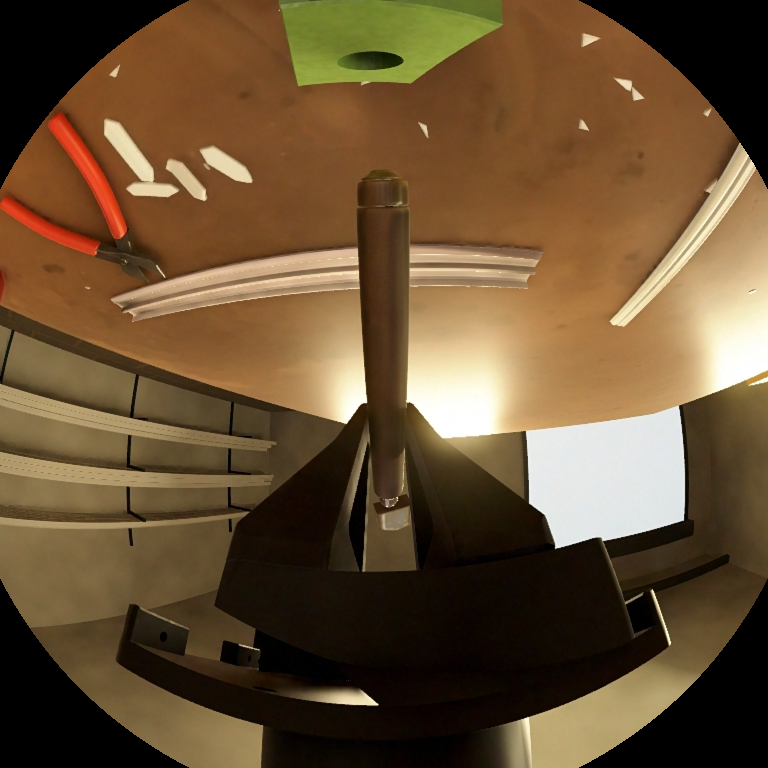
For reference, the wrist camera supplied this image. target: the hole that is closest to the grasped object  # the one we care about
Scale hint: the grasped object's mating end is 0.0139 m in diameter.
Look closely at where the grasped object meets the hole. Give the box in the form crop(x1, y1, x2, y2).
crop(180, 0, 580, 400)
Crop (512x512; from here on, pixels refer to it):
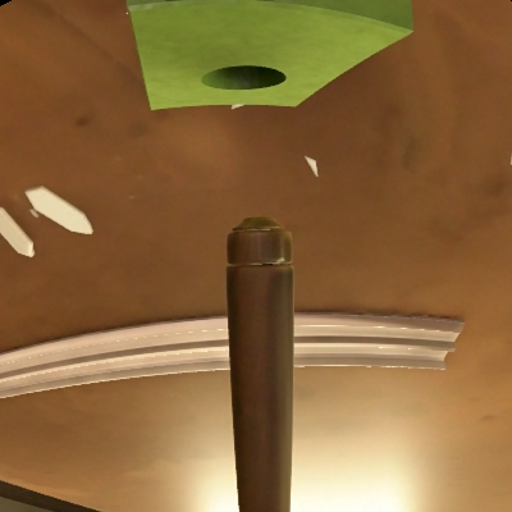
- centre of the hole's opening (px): [243, 78]
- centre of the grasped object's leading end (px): [258, 218]
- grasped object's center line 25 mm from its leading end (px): [261, 331]
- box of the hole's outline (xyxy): [200, 65, 286, 89]
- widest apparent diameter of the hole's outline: 85 px
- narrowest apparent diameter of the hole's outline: 24 px
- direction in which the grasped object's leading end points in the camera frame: [-0.02, -0.81, -0.58]
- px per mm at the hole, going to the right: 5.5
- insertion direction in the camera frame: [-0.02, -0.74, -0.67]
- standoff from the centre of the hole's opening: 0.030 m
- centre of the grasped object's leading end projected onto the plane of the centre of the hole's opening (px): [255, 84]

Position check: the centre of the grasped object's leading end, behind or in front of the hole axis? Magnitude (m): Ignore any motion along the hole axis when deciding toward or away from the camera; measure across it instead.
0.004 m behind

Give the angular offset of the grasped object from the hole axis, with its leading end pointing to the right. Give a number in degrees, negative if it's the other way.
0

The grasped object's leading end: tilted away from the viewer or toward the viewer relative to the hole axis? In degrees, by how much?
6° away

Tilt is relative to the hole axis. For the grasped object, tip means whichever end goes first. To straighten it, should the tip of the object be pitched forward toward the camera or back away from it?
The tip should be pitched forward toward the camera.
